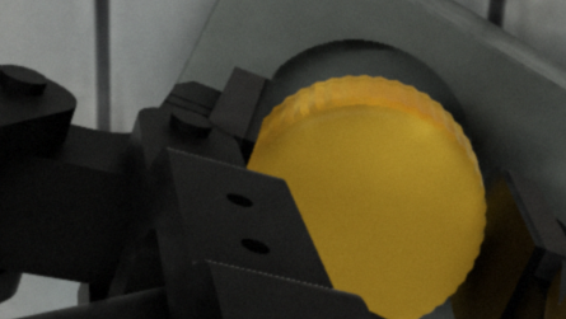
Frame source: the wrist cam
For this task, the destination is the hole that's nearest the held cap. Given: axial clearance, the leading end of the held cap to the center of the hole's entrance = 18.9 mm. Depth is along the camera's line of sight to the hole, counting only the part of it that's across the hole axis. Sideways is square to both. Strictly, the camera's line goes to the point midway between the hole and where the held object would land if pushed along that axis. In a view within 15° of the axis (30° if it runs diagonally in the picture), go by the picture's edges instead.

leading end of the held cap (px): (359, 192)
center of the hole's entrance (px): (358, 152)
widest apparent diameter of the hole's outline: 230 px
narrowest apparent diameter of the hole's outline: 213 px
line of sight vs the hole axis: 20.7°
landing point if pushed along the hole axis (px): (376, 156)
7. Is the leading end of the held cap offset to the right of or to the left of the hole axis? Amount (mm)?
right, 3.3 mm
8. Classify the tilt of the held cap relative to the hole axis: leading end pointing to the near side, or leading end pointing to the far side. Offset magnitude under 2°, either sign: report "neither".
far side
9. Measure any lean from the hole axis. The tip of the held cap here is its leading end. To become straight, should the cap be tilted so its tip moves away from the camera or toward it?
It should be tilted so its tip moves toward the camera.
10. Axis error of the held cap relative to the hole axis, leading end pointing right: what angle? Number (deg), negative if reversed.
-9.1
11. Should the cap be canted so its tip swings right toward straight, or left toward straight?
Right
